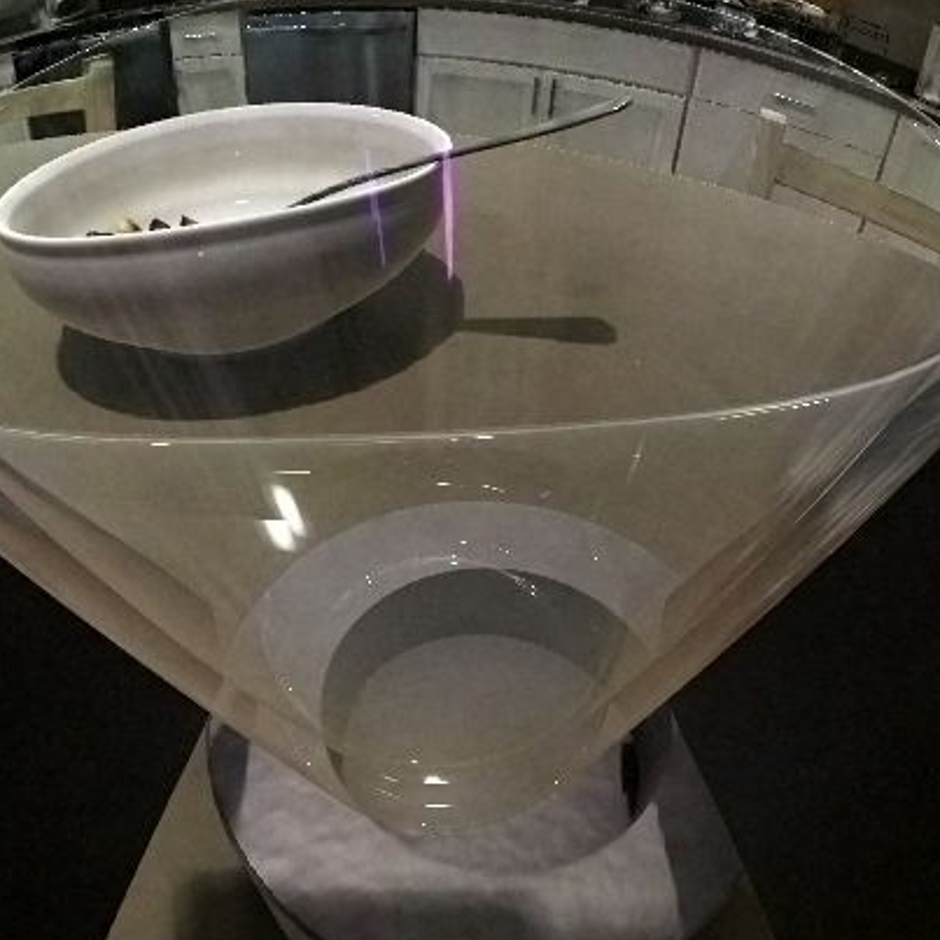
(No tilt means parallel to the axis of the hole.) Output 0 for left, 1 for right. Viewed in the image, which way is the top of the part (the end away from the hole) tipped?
0
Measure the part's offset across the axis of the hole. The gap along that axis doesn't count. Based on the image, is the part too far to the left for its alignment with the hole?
Yes
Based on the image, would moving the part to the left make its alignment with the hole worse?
Yes
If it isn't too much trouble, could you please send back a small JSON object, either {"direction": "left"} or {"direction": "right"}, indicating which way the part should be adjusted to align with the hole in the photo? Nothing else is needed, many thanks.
{"direction": "right"}
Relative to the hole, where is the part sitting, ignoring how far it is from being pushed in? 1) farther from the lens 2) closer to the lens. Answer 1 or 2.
2
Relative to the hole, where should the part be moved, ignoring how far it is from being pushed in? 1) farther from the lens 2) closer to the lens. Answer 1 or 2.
1
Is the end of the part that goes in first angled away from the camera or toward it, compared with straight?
away
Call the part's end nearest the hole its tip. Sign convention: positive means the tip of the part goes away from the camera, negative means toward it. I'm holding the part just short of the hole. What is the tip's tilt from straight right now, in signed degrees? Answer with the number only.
7.6
